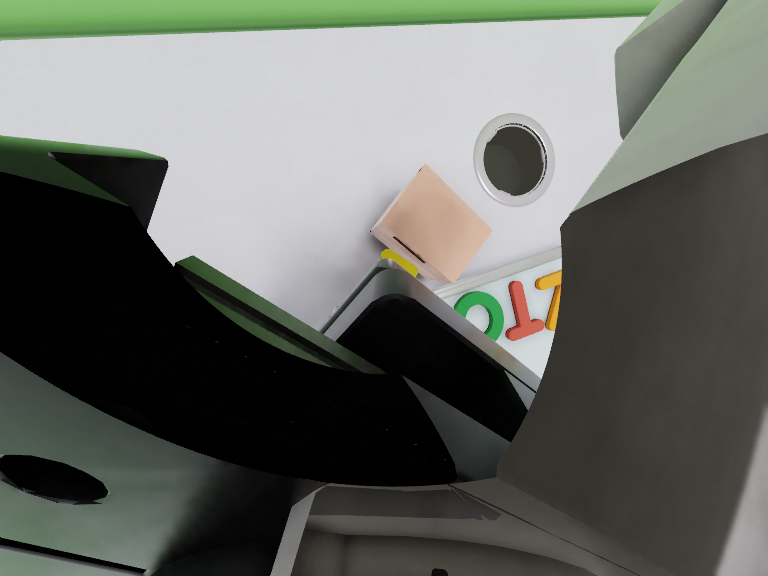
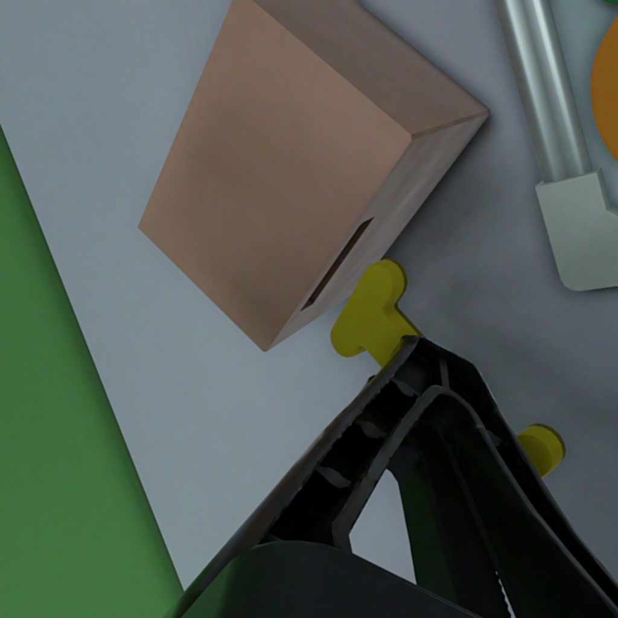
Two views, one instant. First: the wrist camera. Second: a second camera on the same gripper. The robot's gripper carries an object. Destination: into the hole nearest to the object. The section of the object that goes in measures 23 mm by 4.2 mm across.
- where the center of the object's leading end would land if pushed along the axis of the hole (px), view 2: [328, 272]

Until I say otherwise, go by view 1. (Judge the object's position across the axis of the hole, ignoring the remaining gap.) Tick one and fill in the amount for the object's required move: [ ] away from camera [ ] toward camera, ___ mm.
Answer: Away from camera, 2 mm

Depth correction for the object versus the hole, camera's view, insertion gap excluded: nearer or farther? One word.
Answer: farther
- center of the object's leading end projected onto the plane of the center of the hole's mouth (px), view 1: [409, 249]
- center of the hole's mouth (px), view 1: [409, 250]
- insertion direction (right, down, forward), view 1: [0.60, -0.80, 0.05]

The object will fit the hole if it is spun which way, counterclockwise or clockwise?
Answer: clockwise

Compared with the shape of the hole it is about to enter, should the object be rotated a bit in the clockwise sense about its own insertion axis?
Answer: Yes
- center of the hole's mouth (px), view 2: [335, 266]
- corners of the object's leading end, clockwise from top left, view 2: [370, 258], [385, 252], [338, 328], [323, 334]

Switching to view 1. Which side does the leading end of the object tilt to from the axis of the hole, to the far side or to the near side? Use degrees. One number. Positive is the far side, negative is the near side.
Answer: +11

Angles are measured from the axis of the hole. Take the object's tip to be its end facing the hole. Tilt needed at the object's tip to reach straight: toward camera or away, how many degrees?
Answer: Toward, 11°
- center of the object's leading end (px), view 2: [353, 295]
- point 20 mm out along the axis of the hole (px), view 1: [388, 278]
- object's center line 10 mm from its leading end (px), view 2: [388, 335]
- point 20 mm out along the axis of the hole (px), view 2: [414, 339]
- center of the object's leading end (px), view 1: [403, 258]

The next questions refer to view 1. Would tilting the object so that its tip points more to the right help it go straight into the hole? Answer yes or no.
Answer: yes

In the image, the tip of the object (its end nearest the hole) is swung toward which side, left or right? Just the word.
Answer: left
